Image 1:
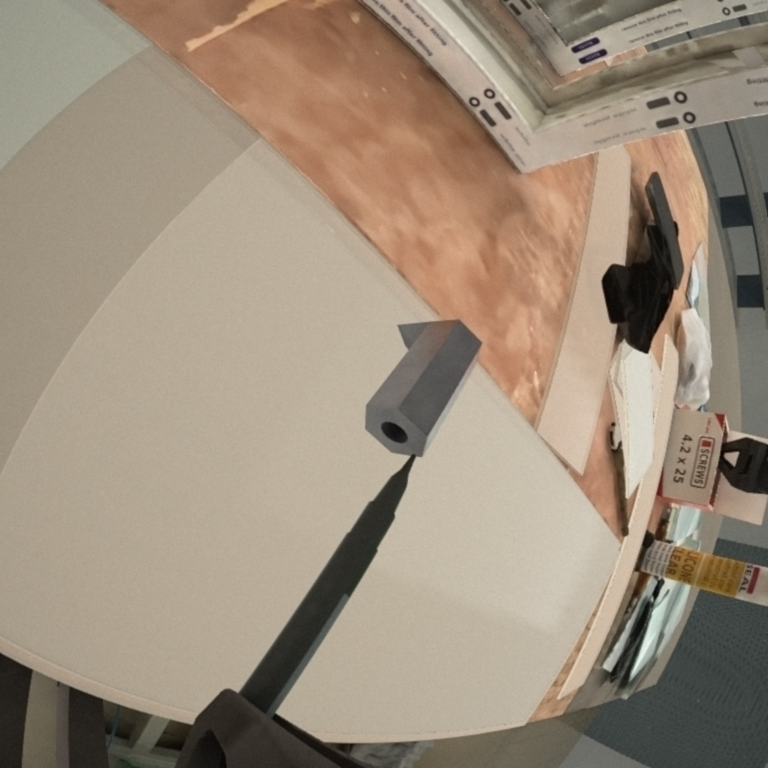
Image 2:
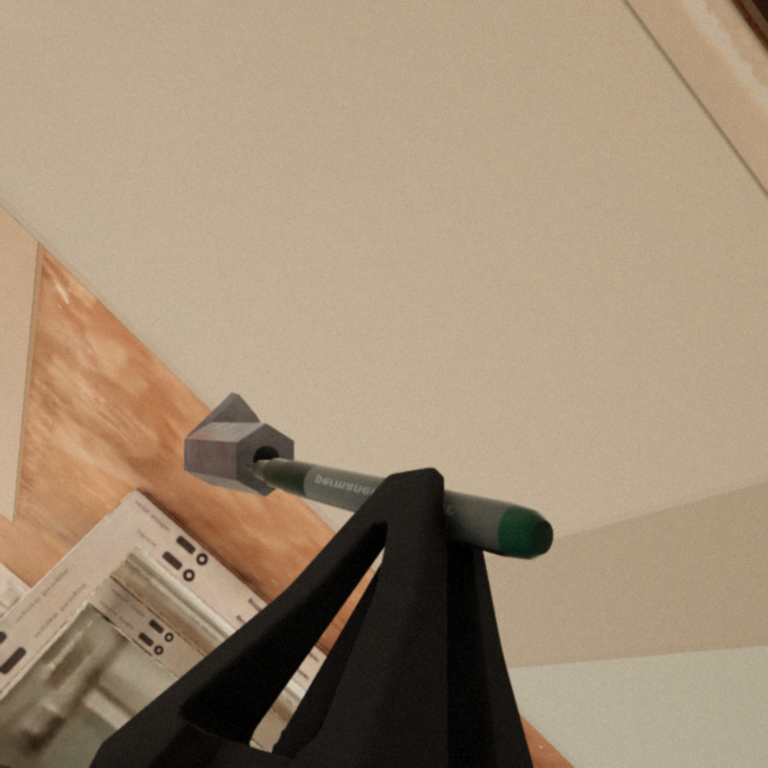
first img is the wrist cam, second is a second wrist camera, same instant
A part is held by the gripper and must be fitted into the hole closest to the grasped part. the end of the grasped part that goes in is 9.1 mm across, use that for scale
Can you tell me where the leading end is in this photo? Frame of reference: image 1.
(415, 453)
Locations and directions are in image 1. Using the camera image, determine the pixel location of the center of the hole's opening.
(394, 432)
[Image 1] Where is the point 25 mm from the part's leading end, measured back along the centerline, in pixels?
(377, 516)
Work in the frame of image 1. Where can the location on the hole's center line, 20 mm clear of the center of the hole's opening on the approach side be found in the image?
(362, 478)
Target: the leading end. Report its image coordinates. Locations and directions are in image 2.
(246, 465)
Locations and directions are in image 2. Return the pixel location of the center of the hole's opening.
(266, 459)
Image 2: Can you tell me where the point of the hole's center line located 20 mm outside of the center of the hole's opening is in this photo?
(294, 462)
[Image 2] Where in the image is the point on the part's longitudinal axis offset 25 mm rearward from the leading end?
(279, 473)
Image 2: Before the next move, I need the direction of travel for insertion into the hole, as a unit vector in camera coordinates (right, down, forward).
[-0.61, 0.04, 0.79]
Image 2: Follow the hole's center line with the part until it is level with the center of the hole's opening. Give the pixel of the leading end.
(240, 464)
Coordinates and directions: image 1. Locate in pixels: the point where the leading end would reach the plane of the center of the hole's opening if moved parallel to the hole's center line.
(421, 443)
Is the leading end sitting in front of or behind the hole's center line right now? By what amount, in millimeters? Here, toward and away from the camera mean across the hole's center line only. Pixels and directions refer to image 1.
3.3 mm in front
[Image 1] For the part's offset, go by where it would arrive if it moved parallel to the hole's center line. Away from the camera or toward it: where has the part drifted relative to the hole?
Toward it
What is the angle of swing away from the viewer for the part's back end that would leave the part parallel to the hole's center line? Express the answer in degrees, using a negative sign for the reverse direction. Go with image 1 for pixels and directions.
+2
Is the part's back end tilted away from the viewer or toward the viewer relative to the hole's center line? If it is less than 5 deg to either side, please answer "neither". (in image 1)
neither
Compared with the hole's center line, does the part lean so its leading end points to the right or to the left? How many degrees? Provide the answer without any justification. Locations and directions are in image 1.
1 deg left
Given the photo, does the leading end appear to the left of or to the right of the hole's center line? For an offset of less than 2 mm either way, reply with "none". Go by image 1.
Right
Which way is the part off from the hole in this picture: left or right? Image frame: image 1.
right
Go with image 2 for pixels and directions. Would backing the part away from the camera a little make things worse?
No
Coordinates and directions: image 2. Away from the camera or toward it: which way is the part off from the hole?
toward
